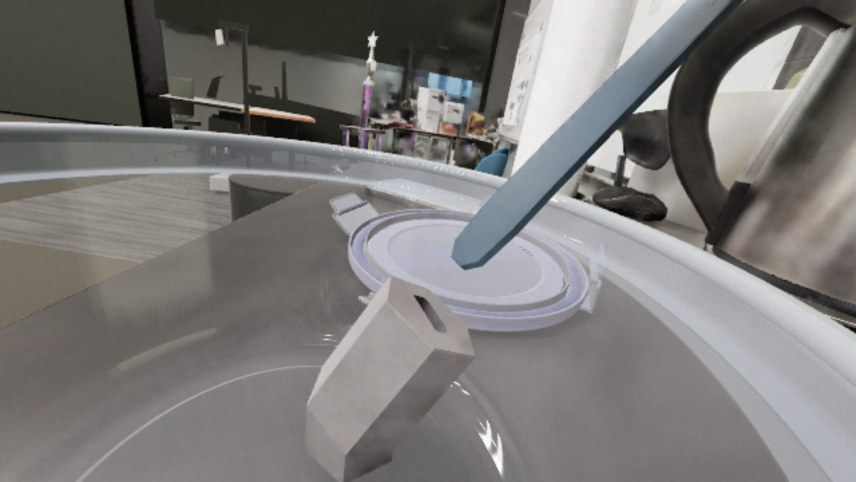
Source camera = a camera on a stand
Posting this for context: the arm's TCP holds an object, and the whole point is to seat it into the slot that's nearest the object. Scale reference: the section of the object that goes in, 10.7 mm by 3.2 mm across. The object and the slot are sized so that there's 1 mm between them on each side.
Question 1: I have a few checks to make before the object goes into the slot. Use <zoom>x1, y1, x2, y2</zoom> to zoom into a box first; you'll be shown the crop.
<zoom>330, 110, 580, 360</zoom>
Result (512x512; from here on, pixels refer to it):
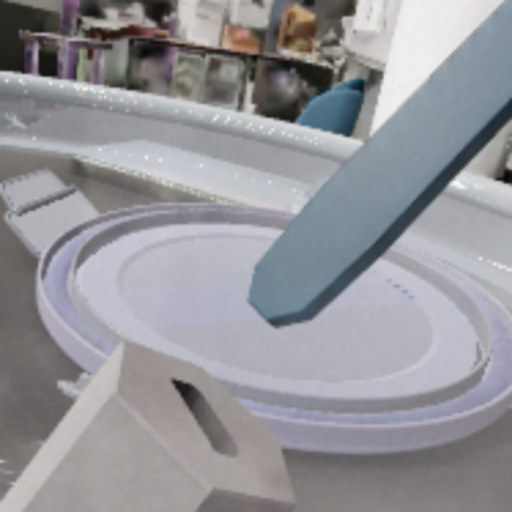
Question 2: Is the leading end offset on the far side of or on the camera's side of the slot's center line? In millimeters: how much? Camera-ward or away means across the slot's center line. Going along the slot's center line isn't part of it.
camera's side, 2.9 mm
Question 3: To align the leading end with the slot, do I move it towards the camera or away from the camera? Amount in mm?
away, 2.9 mm
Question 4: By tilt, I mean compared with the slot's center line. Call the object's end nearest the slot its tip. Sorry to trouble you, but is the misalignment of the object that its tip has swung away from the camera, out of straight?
No
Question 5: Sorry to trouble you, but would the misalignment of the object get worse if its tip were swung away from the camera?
No
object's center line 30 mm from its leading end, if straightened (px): x=444, y=84
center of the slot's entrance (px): x=206, y=417
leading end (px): x=260, y=315
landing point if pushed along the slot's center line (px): x=184, y=411
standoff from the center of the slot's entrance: 14.2 mm
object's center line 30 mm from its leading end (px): x=460, y=110
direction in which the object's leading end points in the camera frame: [-0.69, 0.72, 0.09]
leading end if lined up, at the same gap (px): x=281, y=324
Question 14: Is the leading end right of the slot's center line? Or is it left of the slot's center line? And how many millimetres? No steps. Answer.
left, 2.4 mm
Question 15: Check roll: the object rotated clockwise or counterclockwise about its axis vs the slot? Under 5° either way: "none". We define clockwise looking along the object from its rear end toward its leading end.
none
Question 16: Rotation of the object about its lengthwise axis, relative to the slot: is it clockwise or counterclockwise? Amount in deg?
counterclockwise, 3°
